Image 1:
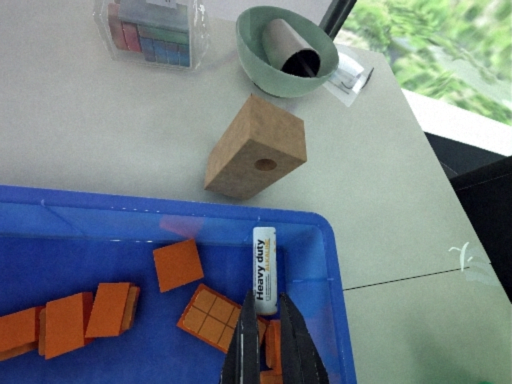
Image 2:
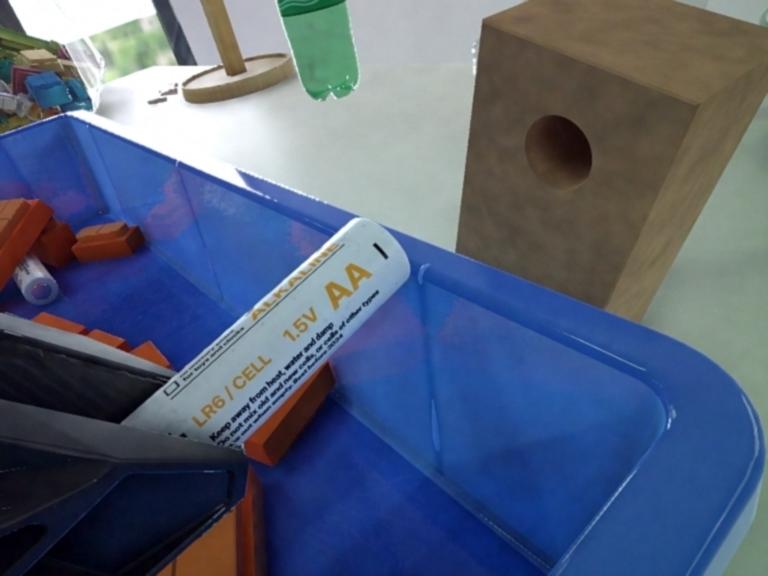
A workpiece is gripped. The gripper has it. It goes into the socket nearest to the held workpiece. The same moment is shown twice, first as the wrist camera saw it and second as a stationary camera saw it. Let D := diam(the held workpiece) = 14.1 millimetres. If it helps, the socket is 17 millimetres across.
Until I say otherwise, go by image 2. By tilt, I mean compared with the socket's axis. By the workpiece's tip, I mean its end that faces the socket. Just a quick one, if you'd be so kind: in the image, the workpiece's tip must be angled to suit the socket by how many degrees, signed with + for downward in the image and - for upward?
+11°
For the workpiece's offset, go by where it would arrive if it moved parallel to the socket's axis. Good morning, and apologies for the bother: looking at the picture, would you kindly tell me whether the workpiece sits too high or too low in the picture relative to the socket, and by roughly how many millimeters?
Too high, by 2.1 mm
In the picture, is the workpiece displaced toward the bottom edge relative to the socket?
No
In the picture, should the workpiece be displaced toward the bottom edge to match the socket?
Yes
